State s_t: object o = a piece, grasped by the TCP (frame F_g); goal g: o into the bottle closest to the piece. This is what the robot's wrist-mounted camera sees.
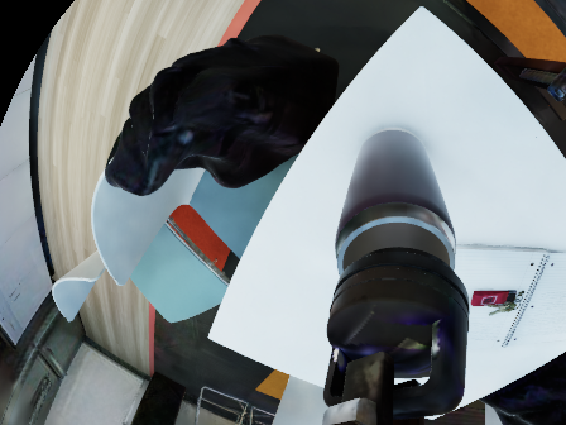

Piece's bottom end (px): (402, 293)
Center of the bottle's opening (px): (396, 268)
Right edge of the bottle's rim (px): (449, 265)
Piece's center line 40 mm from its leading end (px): (394, 350)
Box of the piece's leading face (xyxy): [346, 247, 461, 328]
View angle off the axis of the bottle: 40 deg
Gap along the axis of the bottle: 22.6 mm
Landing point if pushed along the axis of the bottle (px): (401, 268)
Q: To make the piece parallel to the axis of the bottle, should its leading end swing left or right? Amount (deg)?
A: Left, 8 deg
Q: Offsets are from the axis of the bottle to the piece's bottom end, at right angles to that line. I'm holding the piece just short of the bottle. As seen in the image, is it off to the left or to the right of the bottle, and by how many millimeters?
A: To the right, 3.4 mm
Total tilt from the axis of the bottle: 8 deg
